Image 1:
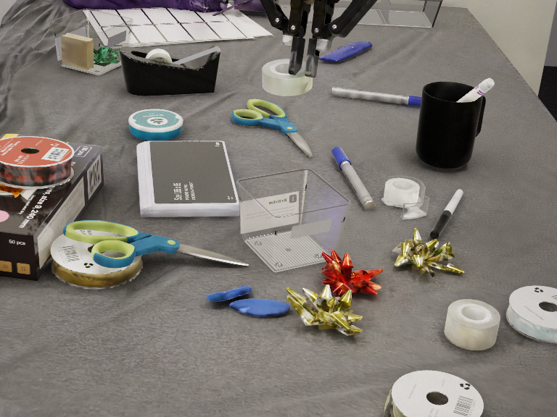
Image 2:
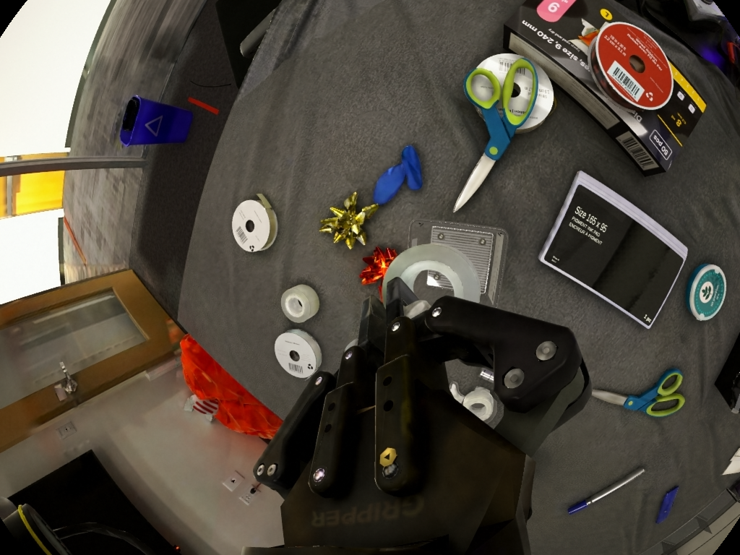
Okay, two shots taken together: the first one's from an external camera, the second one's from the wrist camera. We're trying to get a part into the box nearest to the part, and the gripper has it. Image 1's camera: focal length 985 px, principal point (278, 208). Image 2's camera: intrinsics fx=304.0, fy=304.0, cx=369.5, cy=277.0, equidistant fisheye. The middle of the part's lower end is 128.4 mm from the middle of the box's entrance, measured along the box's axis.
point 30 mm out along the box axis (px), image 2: (450, 279)
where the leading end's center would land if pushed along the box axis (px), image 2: (455, 255)
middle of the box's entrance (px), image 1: (293, 191)
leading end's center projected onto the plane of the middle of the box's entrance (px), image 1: (279, 194)
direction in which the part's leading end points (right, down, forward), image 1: [0.01, 0.85, 0.52]
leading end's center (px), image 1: (287, 85)
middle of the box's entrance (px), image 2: (453, 272)
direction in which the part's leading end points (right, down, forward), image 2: [0.37, -0.13, 0.92]

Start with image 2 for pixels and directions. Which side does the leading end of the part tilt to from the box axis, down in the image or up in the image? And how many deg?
down, 6°

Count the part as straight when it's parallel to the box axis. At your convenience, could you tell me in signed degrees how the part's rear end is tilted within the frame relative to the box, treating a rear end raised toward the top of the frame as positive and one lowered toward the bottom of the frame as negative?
+6°
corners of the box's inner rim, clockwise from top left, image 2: (411, 220), (507, 231), (492, 324), (403, 309)
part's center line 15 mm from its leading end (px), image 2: (430, 293)
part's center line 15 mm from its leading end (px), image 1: (287, 72)

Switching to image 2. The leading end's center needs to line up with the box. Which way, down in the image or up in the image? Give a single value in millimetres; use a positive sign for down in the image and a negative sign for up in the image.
17.9

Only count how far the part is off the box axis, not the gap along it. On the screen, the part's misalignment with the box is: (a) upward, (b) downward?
(a) upward
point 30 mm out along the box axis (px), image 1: (295, 167)
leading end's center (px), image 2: (435, 289)
